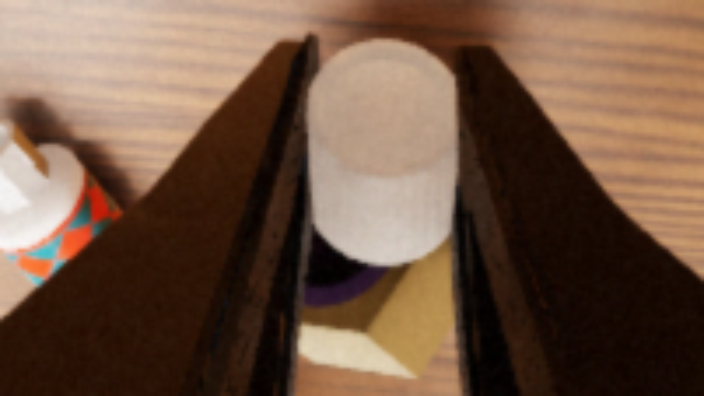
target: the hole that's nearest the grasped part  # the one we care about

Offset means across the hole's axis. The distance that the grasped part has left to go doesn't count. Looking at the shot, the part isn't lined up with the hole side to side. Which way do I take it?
Left
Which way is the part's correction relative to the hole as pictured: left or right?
Left
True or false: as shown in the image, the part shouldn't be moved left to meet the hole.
False
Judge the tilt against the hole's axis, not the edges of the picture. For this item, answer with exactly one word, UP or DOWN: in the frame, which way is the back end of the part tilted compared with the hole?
UP
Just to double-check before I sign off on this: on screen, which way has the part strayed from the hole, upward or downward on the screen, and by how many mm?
Downward, 3.3 mm
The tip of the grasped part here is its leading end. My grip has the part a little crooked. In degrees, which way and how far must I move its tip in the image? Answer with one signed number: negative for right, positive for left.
-16°
